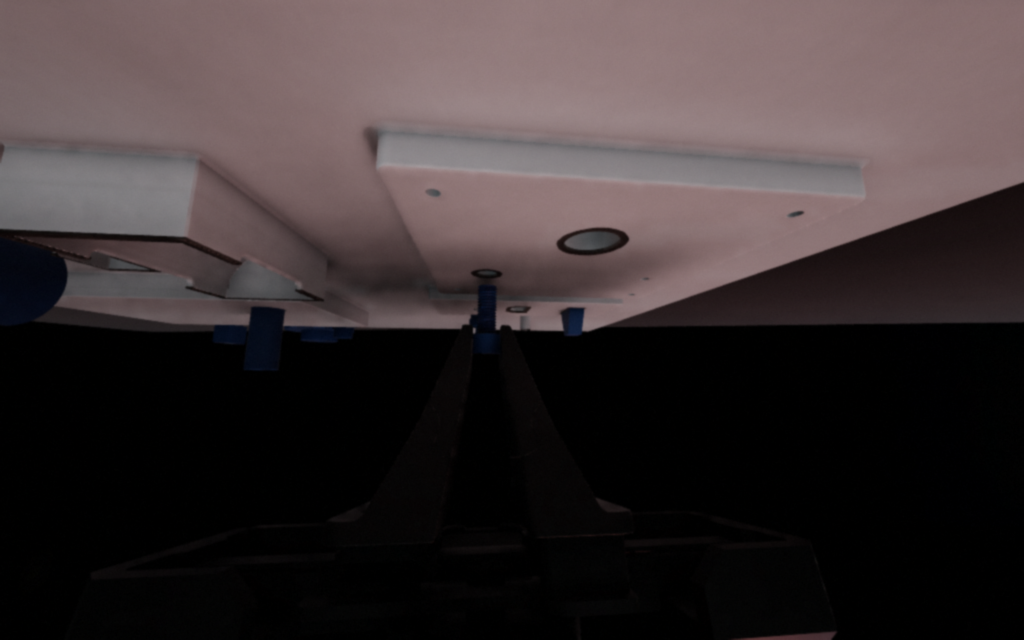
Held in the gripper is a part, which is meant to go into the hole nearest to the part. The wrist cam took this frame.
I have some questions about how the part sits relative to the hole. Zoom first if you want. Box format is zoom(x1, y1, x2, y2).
zoom(430, 250, 550, 370)
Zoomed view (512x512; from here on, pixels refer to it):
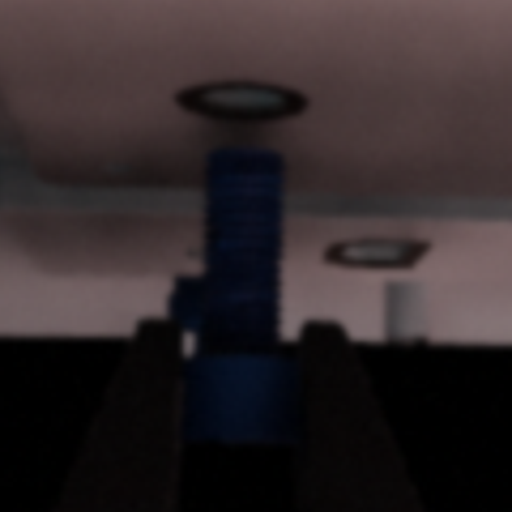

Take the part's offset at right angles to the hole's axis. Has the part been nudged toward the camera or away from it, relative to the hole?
Away from it

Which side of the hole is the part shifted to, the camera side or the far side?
The far side, 3.1 mm.

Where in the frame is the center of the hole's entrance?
(242, 102)

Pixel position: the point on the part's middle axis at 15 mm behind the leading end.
(242, 306)

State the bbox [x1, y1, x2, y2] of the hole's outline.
[197, 88, 286, 114]

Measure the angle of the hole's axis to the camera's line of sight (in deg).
73

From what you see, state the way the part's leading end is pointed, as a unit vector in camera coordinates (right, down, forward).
[0.01, -0.99, 0.12]

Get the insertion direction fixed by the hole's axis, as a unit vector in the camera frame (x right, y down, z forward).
[0.01, -0.99, 0.15]

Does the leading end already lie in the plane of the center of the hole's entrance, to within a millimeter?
No

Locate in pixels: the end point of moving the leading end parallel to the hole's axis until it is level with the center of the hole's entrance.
(246, 111)

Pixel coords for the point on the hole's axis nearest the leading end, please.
(241, 148)
